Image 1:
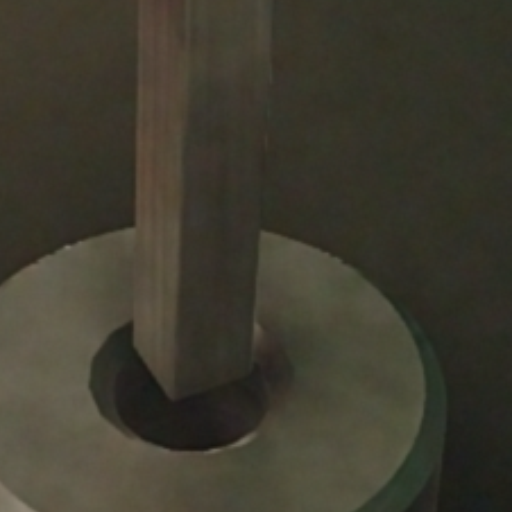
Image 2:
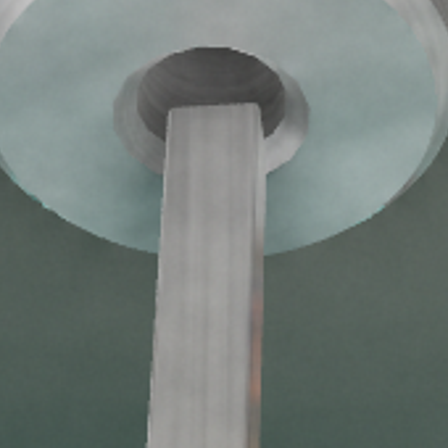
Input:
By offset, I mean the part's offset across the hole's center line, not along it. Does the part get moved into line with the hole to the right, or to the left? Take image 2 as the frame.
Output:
left
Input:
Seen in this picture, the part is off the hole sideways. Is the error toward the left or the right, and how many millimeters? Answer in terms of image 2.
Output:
Toward the right, 0.7 mm
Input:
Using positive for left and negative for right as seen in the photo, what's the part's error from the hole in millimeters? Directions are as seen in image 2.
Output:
-0.7 mm
